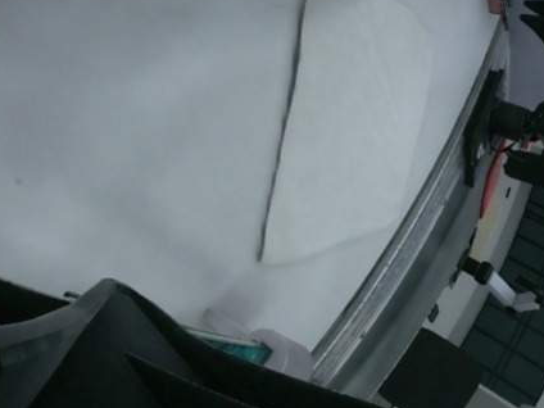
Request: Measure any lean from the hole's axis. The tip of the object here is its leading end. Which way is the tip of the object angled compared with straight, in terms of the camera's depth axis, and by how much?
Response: Away from the camera, 7.1°
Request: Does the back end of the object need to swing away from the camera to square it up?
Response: Yes
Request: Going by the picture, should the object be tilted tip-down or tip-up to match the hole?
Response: tip-down
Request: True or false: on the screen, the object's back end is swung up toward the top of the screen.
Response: False
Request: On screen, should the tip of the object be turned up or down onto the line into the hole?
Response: down
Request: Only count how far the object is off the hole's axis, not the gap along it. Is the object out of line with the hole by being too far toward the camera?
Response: Yes
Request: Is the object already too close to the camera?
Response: Yes
